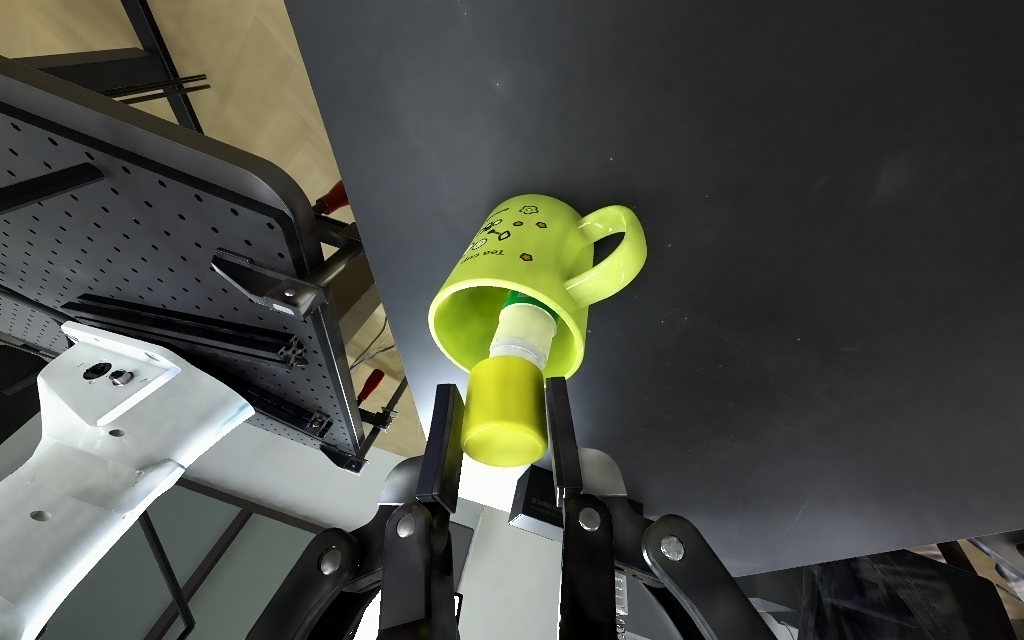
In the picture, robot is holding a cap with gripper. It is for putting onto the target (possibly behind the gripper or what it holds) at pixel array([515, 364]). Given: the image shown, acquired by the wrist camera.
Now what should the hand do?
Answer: Swing the cap's rear end 12.8° left and 7.2° farther from the camera, pivoting on its leading end. Move the cap 0.17 cm right and 0.47 cm farther from the camera. Then push it straight on.

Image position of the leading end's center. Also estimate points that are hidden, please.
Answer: (506, 380)

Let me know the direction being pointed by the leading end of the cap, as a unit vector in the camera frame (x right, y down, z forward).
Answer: [0.01, -0.65, 0.76]

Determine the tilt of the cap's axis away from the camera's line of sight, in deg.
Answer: 51.8

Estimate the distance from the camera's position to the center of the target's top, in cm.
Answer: 14.3 cm

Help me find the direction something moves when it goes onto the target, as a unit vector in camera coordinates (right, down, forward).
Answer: [0.25, -0.69, 0.68]

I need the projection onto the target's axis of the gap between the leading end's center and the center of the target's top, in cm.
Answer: 1.22

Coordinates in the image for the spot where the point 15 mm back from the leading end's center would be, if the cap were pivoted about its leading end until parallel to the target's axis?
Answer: (495, 413)

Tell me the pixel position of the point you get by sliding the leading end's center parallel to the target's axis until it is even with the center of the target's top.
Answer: (513, 357)

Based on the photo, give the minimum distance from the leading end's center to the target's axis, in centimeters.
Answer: 0.51
